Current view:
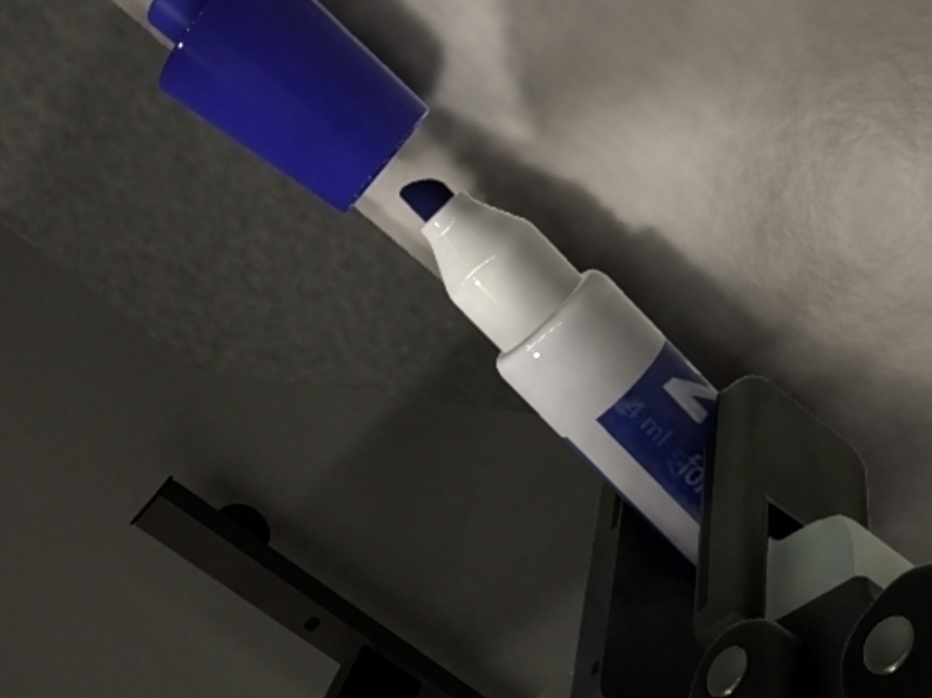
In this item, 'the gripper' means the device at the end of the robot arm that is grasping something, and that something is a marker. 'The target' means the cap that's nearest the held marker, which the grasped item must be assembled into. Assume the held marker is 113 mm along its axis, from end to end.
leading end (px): (406, 183)
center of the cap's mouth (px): (387, 161)
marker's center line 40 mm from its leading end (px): (644, 426)
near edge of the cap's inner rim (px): (386, 160)
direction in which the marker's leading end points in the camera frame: [-0.68, -0.71, -0.21]
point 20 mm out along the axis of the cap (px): (524, 272)
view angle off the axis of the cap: 89°
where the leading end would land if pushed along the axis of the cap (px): (384, 165)
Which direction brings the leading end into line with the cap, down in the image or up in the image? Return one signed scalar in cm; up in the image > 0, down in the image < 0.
0.06
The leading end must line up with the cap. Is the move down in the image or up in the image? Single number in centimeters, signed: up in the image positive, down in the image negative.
0.06
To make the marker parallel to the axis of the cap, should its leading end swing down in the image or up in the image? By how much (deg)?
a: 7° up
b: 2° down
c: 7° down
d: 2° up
c
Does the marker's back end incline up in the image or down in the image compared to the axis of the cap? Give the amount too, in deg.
down, 7°
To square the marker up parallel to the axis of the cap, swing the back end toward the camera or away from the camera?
away
